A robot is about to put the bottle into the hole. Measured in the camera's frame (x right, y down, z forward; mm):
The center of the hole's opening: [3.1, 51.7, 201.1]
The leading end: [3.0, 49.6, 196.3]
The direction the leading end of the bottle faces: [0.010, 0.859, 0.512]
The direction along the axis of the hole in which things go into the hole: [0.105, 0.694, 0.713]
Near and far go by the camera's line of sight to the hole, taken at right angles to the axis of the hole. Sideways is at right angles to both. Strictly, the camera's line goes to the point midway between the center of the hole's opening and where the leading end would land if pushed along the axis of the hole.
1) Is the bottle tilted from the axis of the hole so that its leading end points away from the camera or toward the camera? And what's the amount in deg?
toward, 14 degrees
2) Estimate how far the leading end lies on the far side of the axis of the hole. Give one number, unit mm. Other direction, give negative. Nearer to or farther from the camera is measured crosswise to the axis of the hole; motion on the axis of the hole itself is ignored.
-2
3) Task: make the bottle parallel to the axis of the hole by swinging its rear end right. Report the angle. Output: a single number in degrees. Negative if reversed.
-7
